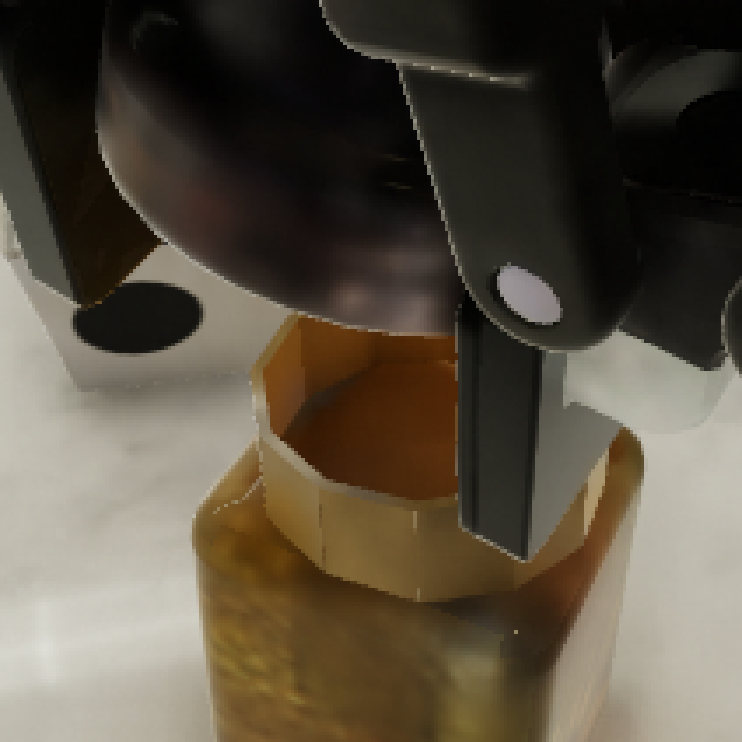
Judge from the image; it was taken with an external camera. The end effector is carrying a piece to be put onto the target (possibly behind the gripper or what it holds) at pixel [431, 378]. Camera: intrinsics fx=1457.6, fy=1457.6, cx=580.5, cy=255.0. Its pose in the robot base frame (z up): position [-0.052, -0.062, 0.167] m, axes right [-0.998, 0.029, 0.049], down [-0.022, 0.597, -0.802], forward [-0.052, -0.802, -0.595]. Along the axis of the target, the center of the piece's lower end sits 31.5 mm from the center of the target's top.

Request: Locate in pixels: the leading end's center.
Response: (357, 181)
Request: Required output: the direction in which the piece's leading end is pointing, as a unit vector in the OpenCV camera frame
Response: [-0.29, 0.77, 0.57]
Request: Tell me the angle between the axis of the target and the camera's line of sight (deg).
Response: 49
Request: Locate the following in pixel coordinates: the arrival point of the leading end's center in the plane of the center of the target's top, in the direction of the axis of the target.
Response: (370, 436)
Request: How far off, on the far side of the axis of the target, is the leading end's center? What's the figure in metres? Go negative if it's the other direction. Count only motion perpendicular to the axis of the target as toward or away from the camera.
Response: -0.0086
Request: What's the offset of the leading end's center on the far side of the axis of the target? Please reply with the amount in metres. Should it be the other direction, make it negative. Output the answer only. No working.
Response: -0.0086
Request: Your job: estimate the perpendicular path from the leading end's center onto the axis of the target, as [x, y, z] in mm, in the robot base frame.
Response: [-5.7, -9.2, 0.0]
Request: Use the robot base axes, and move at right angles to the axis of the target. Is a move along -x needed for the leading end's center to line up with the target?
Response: Yes
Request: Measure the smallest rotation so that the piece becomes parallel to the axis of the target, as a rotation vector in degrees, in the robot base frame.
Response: [1, 14, 0]
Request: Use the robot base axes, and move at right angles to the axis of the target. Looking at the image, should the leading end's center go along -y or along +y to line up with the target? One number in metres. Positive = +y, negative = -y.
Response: -0.0092
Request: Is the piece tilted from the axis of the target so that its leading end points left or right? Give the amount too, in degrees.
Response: 14° left
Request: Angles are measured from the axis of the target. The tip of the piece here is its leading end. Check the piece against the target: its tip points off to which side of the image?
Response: Left
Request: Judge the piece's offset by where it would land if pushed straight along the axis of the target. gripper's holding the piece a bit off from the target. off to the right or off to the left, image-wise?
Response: to the left
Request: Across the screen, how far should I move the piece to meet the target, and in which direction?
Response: 6.5 mm to the right
